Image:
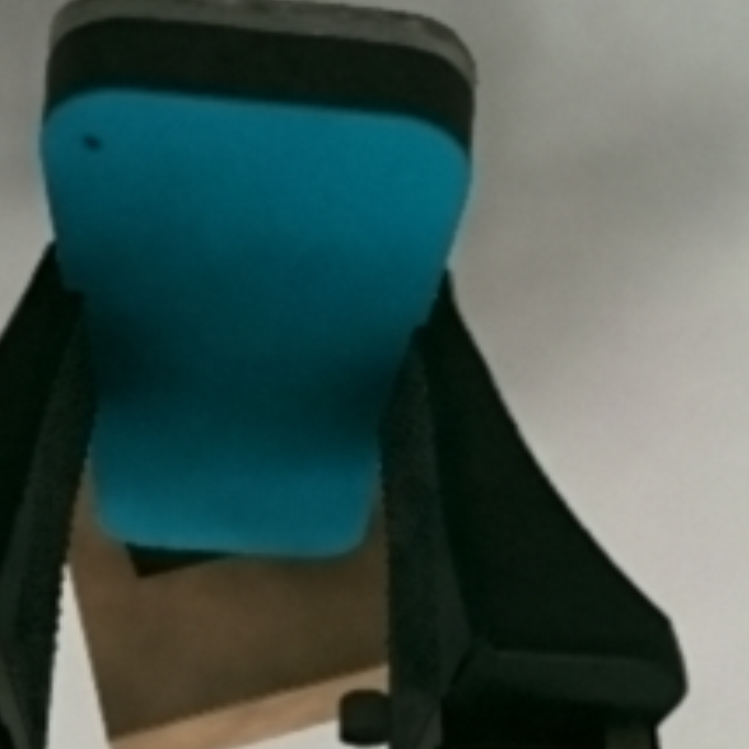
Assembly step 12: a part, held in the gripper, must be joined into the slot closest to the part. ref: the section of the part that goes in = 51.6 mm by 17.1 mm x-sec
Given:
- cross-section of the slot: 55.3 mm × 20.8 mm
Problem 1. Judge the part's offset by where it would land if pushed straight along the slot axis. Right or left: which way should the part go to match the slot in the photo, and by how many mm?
Right, 2.5 mm

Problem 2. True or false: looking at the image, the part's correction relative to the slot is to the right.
True

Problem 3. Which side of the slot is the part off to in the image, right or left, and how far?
Left, 2.5 mm

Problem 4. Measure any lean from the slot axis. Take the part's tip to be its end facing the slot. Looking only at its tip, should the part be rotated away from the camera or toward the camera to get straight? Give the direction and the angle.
Away from the camera, 2°

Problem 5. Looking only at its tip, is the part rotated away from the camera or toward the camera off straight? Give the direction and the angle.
Toward the camera, 2°

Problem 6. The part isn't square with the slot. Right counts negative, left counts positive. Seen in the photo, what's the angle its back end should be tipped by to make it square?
2°

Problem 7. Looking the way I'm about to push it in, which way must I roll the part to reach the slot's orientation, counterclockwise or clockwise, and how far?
Counterclockwise, 18°.

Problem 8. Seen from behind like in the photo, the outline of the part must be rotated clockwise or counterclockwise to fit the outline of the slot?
counterclockwise

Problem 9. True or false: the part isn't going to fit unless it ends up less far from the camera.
False

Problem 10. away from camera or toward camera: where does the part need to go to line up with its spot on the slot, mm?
away from camera, 12.0 mm
